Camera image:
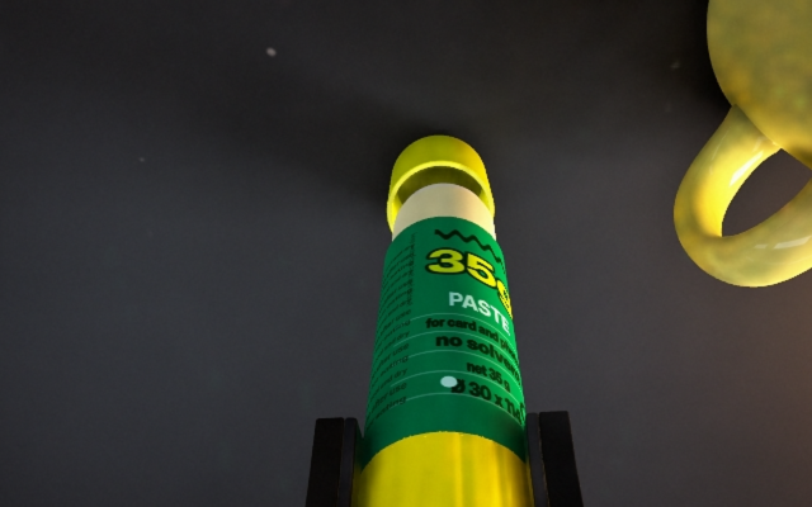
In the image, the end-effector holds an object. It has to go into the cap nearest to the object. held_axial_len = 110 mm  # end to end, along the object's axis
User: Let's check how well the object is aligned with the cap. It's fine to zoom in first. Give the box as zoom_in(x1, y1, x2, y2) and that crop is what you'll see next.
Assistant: zoom_in(210, 0, 690, 480)
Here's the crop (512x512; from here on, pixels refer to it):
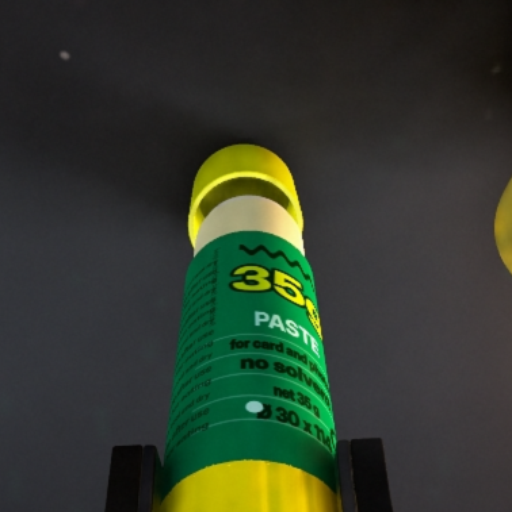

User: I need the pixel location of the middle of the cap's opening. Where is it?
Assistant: (245, 226)

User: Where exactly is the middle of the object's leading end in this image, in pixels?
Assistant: (248, 237)

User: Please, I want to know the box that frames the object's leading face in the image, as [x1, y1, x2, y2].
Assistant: [200, 194, 297, 278]

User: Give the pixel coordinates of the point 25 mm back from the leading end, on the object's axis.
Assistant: (249, 289)

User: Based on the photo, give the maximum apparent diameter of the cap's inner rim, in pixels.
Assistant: 104

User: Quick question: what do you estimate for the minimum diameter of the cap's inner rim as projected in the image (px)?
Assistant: 95

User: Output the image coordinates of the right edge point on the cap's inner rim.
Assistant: (297, 222)

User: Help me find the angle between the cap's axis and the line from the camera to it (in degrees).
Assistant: 21

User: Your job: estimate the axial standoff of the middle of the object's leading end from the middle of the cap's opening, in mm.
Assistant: 8.6

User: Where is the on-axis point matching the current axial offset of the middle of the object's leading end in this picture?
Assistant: (246, 238)

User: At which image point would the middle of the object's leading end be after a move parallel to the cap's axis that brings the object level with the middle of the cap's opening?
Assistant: (247, 225)

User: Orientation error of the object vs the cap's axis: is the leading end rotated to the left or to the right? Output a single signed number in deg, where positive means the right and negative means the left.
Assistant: 1

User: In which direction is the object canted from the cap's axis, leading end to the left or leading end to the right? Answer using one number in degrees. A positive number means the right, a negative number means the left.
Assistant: 1

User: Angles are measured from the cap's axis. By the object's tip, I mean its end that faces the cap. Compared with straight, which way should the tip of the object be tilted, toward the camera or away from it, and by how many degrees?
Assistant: Away from the camera, 7°
